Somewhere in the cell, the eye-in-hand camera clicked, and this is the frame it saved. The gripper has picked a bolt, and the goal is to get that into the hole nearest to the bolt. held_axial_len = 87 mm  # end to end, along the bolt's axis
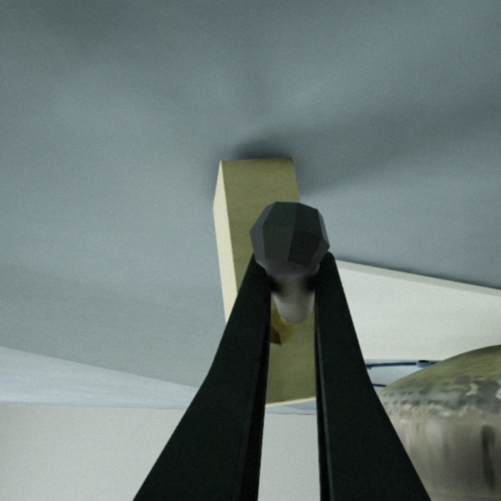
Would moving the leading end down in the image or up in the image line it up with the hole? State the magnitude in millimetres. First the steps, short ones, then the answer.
Leading end at [295, 307], hole at [278, 326]
Gap along the axis ≈ 18.2 mm
Pushed straight in, it lands at [284, 318]
Its miss has a component of 7.5 px up in the image
Scale that way ≈ 2.81 px/mm
Offset = 7.5 / 2.81 = 2.7 mm
So: down, 2.7 mm
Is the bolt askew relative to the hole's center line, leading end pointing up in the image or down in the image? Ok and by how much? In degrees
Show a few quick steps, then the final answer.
Leading end at [295, 307]
50 mm back along its center line: [292, 275]
If it were straight, that would be at [341, 257]
The difference has a component of 17.7 px down in the image
At about 4.19 px/mm, that's 17.7 / 4.19 = 4.2 mm
Its tail end leans asin(4.2 / 50) = 5° that way, so its leading end points up in the image
So: up, 5 degrees
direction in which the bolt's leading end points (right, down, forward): [0.10, 0.25, 0.96]
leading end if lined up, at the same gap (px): [289, 315]
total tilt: 14 degrees
